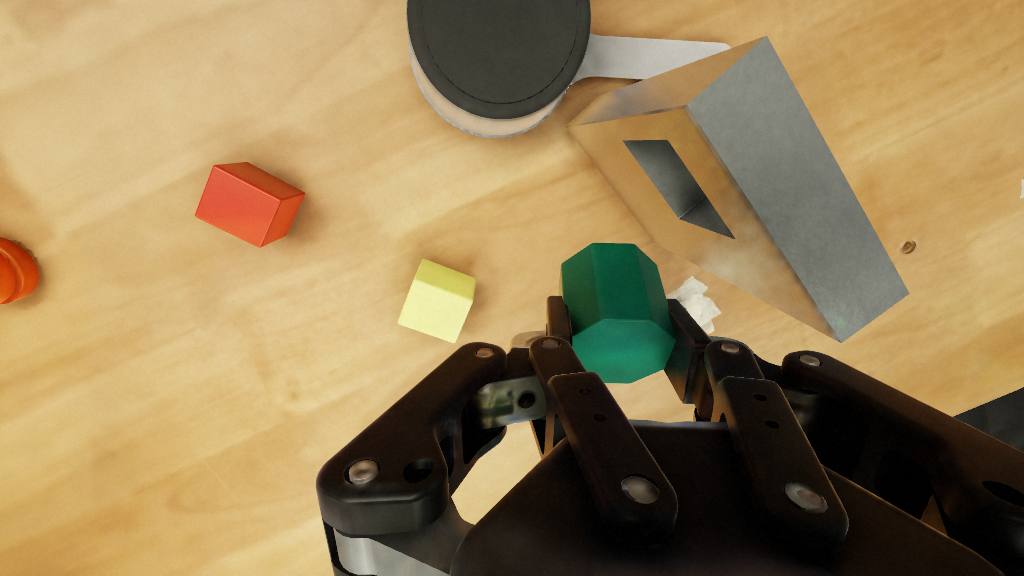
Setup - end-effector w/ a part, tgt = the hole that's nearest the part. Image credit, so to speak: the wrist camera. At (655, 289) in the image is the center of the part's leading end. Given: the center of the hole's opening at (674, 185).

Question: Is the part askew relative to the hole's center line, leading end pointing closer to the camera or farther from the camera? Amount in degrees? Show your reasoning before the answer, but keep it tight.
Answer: If it were straight, the part would be seen about 84° from end-on
It's seen about 107° from end-on
Its back end leans 107 - 84 = 23° farther from the camera, so its leading end points closer to the camera
Answer: 23° closer
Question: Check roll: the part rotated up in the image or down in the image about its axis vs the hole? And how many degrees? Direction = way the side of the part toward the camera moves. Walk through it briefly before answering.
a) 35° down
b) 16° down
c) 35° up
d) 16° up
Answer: Across its leading end, its midline runs from (645, 253) to (666, 332)
Matched to the hole, that would run from (653, 261) to (657, 323)
So it's rolled about 16° down in the image
Answer: b
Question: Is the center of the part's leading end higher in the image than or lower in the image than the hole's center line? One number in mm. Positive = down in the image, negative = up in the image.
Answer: 24.0
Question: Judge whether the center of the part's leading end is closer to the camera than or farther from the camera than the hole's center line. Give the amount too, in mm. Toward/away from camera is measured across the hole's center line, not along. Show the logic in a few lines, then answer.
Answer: Leading end at (655, 289), hole at (674, 185)
Gap along the axis ≈ 29.4 mm
Pushed straight in, it lands at (723, 234)
Its miss has a component of 3.5 px closer to the camera
Scale that way ≈ 0.83 px/mm
Offset = 3.5 / 0.83 = 4.2 mm
Answer: 4.2 mm closer
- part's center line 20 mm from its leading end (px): (609, 315)
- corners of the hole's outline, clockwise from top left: (622, 140), (667, 139), (736, 239), (678, 219)
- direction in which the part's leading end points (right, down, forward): [0.69, -0.48, -0.54]
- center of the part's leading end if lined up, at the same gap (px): (610, 239)
